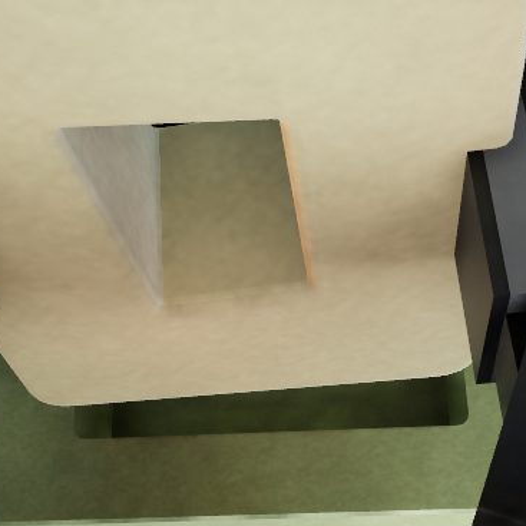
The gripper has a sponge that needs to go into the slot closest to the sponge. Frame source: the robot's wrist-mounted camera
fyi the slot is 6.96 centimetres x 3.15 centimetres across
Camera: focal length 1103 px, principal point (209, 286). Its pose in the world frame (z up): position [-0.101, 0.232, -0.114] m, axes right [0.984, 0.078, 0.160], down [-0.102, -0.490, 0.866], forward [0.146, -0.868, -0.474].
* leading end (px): (246, 307)
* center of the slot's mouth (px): (265, 350)
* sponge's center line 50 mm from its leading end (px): (215, 123)
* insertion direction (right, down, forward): [0.12, 0.46, 0.88]
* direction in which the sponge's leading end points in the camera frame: [0.11, 0.46, 0.88]

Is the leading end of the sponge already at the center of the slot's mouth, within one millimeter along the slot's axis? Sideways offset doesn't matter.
no
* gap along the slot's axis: 25 mm
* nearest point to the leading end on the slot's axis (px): (254, 288)
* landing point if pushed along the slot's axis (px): (259, 367)
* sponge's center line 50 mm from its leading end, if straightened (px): (209, 124)

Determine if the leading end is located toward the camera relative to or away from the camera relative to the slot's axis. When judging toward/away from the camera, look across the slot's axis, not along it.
toward

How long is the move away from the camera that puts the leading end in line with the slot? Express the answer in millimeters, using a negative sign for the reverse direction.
3

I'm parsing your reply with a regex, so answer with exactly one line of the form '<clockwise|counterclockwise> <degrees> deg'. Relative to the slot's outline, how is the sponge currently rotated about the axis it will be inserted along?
counterclockwise 3 deg

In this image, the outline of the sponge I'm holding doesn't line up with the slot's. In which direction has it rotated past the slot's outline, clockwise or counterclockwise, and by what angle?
Counterclockwise, 3°.

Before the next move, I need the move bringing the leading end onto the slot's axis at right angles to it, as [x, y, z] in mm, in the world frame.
[1.7, 0.4, -3.2]

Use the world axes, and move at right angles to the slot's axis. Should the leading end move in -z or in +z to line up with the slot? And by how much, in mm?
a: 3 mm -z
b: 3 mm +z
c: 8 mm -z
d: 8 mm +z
a

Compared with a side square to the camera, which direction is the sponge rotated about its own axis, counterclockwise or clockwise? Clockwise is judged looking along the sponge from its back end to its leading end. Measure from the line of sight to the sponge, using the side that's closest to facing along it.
clockwise

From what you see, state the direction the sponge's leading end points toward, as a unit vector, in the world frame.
[0.19, -0.98, 0.00]

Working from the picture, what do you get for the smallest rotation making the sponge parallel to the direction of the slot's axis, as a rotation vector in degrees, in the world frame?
[0, 0, 1]

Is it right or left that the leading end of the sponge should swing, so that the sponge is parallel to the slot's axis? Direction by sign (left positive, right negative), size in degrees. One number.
-1
